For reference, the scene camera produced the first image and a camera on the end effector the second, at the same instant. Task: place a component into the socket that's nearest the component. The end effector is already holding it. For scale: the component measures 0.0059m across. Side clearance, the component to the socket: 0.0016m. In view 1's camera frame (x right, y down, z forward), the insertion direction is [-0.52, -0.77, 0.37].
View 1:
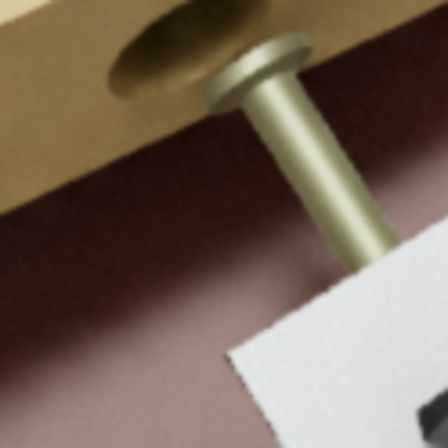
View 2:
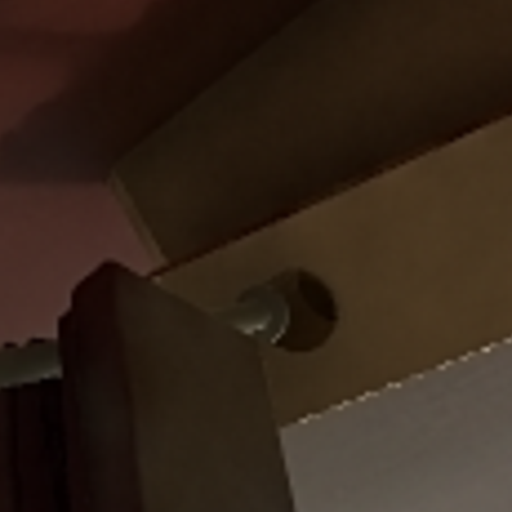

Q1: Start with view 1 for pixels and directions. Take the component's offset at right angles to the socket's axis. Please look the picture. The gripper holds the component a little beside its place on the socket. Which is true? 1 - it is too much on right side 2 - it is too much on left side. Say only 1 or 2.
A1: 1
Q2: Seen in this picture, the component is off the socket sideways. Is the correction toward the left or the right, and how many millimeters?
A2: Toward the left, 2 mm
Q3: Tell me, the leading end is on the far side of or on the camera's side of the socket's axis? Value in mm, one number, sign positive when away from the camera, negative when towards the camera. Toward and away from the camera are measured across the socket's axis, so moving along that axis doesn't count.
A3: 2
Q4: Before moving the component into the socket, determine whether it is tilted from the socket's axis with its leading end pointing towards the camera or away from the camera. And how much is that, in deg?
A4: 11.1 degrees towards
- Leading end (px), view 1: (251, 65)
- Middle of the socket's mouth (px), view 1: (189, 42)
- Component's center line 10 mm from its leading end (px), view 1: (360, 235)
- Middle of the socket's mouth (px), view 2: (295, 311)
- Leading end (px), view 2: (263, 313)
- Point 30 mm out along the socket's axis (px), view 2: (176, 397)
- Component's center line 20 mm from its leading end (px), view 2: (158, 335)
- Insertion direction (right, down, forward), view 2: [0.40, -0.18, 0.90]
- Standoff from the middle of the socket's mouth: 2 mm
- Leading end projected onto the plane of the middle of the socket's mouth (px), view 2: (270, 308)
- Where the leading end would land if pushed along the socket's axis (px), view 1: (232, 33)
